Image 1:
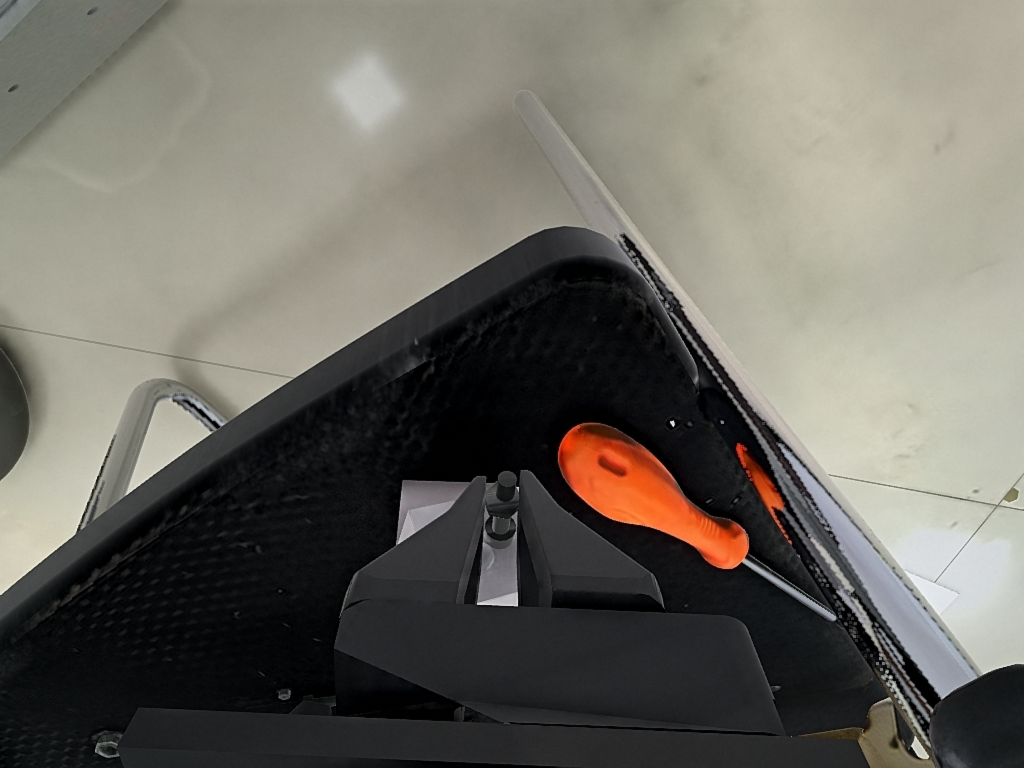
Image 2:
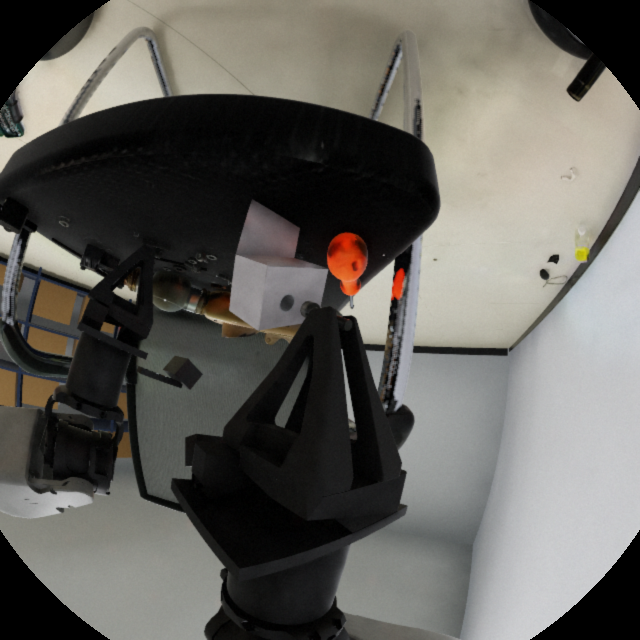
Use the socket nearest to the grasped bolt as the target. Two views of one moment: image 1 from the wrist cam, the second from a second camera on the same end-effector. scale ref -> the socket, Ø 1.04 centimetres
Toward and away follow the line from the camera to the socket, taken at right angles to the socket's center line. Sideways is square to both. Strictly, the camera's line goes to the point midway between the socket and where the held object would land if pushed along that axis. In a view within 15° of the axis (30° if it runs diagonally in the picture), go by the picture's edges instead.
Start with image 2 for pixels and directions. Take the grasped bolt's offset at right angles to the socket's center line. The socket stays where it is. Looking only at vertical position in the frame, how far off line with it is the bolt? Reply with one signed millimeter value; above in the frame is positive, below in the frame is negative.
+1.9 mm
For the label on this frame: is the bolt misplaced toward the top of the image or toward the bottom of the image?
Top
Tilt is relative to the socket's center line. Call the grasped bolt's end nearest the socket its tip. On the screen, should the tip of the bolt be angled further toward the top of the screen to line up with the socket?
Yes
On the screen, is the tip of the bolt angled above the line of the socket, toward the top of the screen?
No
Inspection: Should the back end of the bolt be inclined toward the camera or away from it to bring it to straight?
The back end should be inclined 11° away from the camera.
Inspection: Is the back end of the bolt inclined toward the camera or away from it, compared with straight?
The back end is inclined 11° toward the camera.
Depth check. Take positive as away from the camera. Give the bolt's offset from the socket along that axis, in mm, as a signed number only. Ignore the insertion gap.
+3.6
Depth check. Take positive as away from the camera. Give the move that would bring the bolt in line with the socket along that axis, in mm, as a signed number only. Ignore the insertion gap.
-3.6
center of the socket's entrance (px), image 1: x=479, y=555
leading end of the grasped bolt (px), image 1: x=499, y=536
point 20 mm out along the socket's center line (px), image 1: x=493, y=529
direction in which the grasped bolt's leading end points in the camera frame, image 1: [-0.08, 0.66, 0.75]
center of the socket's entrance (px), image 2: x=287, y=303
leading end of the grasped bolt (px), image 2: x=306, y=308
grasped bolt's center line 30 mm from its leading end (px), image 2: x=344, y=323
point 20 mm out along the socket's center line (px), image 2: x=311, y=315
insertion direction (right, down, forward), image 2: [-0.72, -0.36, 0.60]
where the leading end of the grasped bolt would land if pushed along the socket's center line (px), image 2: x=292, y=302
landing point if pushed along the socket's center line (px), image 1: x=490, y=552
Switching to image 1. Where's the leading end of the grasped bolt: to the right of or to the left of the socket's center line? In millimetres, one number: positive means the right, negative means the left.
2.6
